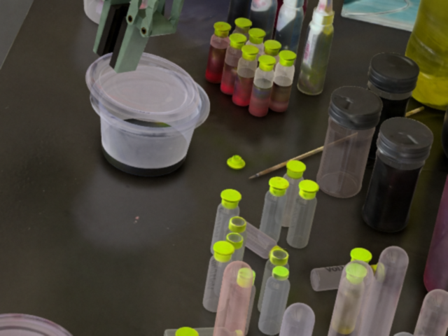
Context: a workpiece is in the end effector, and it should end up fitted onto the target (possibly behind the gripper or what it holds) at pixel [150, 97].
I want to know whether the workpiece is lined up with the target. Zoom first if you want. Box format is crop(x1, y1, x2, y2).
crop(40, 0, 280, 240)
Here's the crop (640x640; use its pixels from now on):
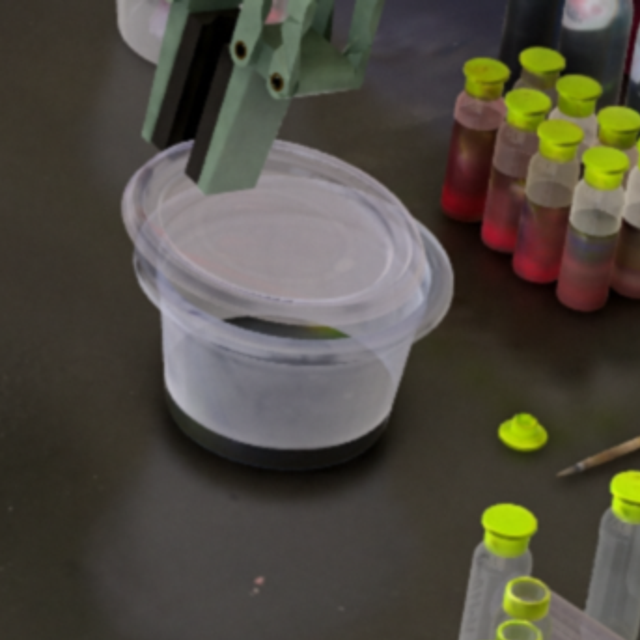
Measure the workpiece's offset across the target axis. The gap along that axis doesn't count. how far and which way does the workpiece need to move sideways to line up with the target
8 mm right
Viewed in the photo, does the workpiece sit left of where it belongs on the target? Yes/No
Yes
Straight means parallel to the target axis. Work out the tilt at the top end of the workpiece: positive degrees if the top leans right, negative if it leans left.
+6°
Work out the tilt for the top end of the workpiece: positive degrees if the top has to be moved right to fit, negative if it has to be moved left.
-6°
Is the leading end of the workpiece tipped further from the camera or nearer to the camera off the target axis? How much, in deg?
0°
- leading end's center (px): [274, 234]
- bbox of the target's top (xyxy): [136, 174, 454, 352]
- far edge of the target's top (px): [305, 176]
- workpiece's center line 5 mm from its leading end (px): [277, 222]
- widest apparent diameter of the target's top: 321 px
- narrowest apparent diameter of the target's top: 175 px
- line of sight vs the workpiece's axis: 57°
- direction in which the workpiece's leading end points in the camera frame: [-0.24, 0.78, 0.58]
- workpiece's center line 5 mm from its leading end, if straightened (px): [276, 222]
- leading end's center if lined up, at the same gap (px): [298, 239]
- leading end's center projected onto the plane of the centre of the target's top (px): [271, 256]
